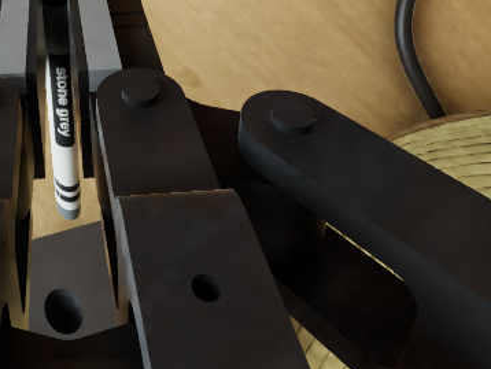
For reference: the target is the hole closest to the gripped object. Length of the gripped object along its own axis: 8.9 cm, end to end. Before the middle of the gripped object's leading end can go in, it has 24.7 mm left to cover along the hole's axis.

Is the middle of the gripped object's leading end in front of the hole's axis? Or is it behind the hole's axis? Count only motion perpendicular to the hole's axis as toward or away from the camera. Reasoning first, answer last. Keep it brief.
Leading end at (69, 208), hole at (63, 310)
Gap along the axis ≈ 24.7 mm
Pushed straight in, it lands at (74, 276)
Its miss has a component of 33.3 px away from the viewer
Scale that way ≈ 3.59 px/mm
Offset = 33.3 / 3.59 = 9.3 mm
So: Behind
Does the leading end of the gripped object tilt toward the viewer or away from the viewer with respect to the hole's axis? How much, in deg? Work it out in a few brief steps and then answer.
If it were straight, the gripped object would be seen about 42° from end-on
It's seen about 36° from end-on
Its back end leans 42 - 36 = 6° toward the viewer, so its leading end points away from the viewer
So: Away, 6 degrees
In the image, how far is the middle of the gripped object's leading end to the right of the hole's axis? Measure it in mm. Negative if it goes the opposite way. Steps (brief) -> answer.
Leading end at (69, 208), hole at (63, 310)
Gap along the axis ≈ 24.7 mm
Pushed straight in, it lands at (74, 276)
Its miss has a component of 13.1 px to the right
Scale that way ≈ 3.77 px/mm
Offset = 13.1 / 3.77 = 3.5 mm
So: 3.5
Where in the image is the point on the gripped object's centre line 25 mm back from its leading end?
(64, 139)
